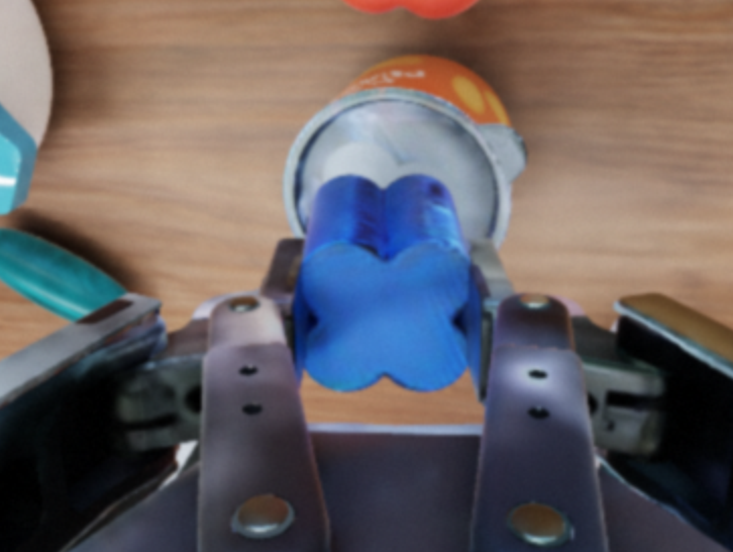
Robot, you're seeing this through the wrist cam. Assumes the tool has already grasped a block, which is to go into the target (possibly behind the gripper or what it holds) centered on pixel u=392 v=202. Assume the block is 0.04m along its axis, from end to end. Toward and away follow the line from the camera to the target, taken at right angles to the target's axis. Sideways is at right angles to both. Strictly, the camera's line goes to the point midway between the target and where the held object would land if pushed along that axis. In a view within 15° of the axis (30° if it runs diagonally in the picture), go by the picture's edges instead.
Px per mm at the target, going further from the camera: 3.3
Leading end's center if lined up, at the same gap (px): [382, 223]
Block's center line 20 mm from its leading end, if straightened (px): [366, 273]
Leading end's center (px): [382, 239]
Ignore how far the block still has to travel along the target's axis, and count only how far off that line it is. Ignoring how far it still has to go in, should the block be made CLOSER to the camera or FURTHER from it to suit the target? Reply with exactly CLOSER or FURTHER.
CLOSER
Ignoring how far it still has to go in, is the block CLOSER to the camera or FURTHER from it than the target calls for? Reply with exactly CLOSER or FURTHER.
FURTHER
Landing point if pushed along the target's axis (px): [392, 217]
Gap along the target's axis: 14.9 mm
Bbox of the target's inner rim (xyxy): [294, 101, 497, 292]
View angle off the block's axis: 25 degrees
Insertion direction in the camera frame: [0.22, -0.36, 0.91]
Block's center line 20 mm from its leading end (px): [383, 275]
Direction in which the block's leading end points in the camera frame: [0.02, -0.38, 0.92]
